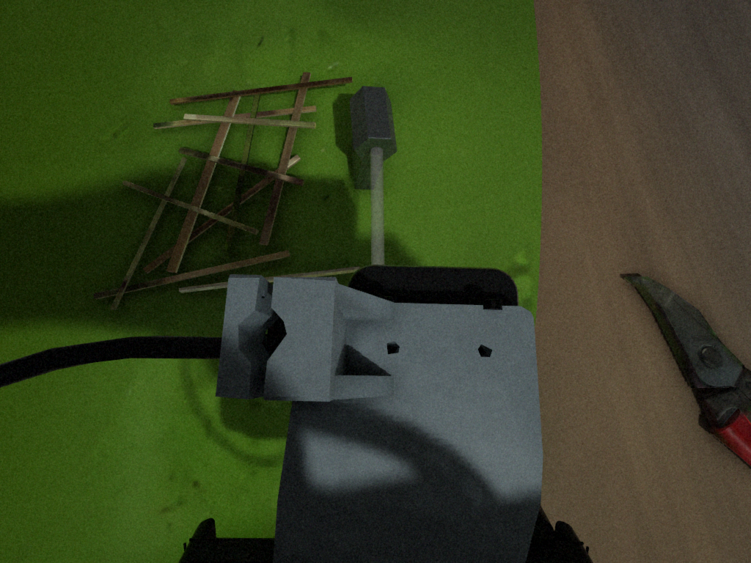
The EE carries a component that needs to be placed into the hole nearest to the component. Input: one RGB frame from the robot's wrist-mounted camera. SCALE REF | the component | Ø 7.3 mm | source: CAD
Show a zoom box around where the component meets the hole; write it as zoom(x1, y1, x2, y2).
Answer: zoom(340, 100, 440, 200)
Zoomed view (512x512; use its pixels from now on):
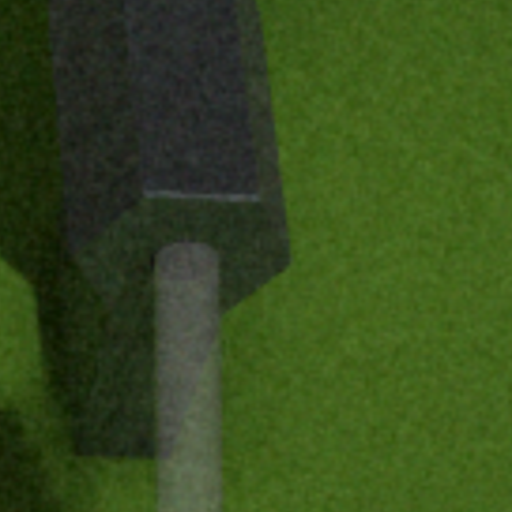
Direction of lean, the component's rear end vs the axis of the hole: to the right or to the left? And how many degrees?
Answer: left, 5 degrees
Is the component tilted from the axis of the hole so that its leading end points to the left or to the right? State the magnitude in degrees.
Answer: right, 5 degrees
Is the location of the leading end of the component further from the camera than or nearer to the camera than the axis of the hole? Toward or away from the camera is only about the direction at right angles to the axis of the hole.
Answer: nearer
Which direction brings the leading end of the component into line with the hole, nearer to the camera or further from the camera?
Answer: further
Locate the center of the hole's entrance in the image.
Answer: (182, 261)
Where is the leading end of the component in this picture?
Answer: (187, 259)
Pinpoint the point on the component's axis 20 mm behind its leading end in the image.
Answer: (188, 419)
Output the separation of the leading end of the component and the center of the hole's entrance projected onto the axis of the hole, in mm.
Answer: 5.7 mm
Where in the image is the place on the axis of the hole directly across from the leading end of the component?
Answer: (187, 302)
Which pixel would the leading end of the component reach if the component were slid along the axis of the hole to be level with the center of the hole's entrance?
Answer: (182, 216)
